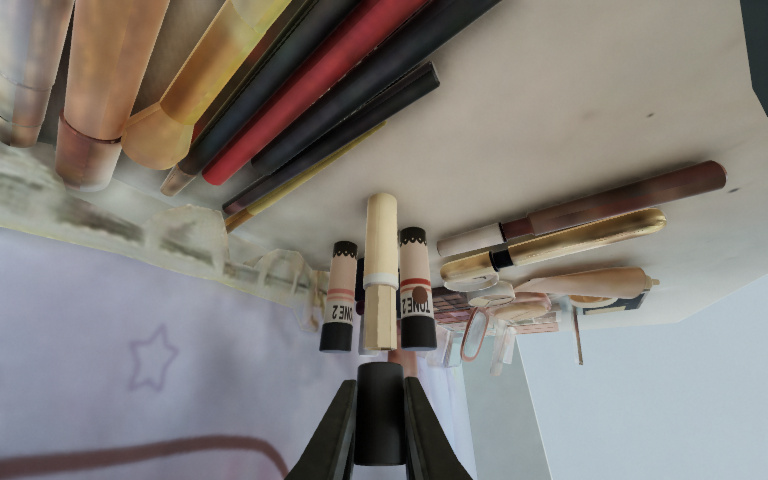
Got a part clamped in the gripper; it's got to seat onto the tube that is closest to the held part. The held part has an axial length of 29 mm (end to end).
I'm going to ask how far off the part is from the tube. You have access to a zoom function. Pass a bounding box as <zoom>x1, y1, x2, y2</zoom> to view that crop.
<zoom>270, 300, 450, 480</zoom>
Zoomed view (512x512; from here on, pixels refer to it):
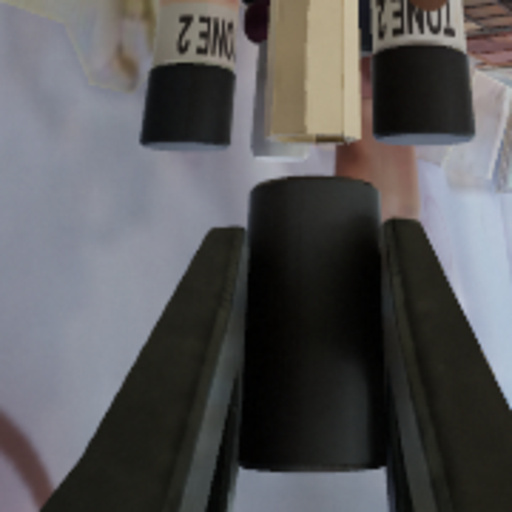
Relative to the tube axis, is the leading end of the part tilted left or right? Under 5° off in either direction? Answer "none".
none
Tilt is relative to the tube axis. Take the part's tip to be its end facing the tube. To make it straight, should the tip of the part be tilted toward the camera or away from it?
The tip should be tilted 8° toward the camera.
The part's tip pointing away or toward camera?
away
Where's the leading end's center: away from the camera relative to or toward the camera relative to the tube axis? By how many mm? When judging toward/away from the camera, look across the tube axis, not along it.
Unclear from this view: somewhere between 8.0 mm toward and 6.0 mm away. A closer look or another angle would help.
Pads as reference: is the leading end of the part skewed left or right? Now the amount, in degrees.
0°
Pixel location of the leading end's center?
(314, 188)
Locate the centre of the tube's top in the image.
(312, 139)
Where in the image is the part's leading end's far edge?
(314, 202)
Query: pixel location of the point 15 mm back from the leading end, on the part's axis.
(314, 317)
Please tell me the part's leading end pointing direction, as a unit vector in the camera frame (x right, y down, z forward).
[0.00, -0.78, 0.62]
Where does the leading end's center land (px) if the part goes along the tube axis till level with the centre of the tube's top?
(315, 139)
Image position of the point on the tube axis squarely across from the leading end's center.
(311, 188)
